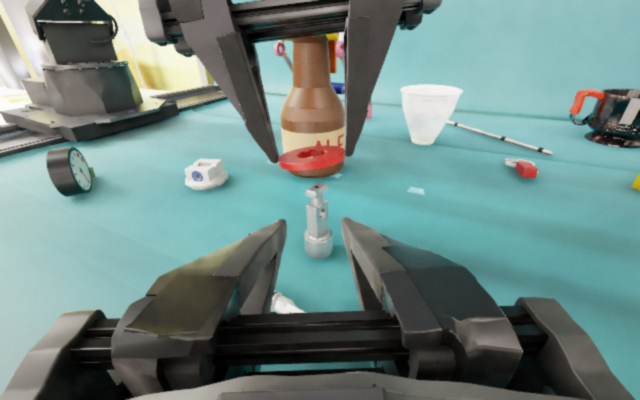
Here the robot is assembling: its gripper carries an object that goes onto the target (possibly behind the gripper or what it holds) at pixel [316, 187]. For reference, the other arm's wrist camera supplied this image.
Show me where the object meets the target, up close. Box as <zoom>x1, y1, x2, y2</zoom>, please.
<zoom>260, 110, 370, 220</zoom>
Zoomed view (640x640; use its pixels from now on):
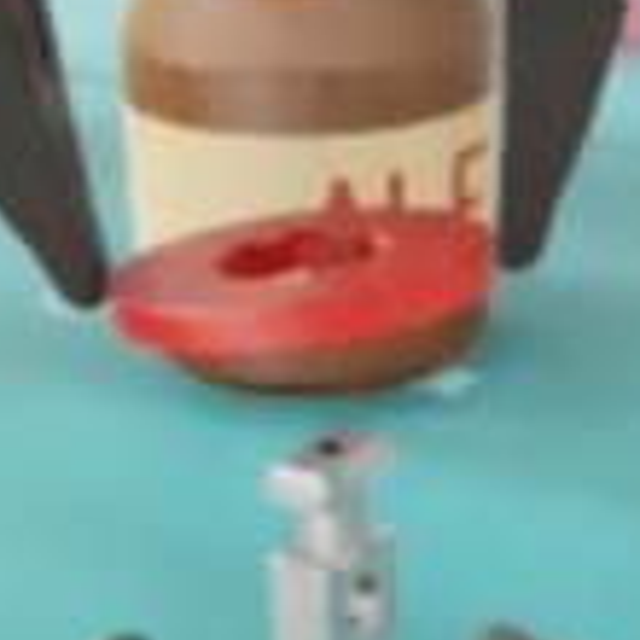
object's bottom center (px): (303,295)
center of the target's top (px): (329,448)
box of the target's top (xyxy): [269, 418, 388, 480]
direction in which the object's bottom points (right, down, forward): [0.12, 0.91, 0.39]
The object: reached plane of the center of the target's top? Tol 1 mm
no
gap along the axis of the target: 18.3 mm
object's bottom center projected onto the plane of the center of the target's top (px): (309,440)
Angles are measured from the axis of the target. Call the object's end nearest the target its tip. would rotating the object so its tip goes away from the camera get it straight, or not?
yes
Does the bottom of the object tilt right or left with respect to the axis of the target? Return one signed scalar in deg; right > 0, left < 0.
5.3
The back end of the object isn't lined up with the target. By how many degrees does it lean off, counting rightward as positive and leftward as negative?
-5.3°
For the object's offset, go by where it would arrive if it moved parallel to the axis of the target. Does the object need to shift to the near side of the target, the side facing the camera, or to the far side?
near
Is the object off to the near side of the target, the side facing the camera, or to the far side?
far
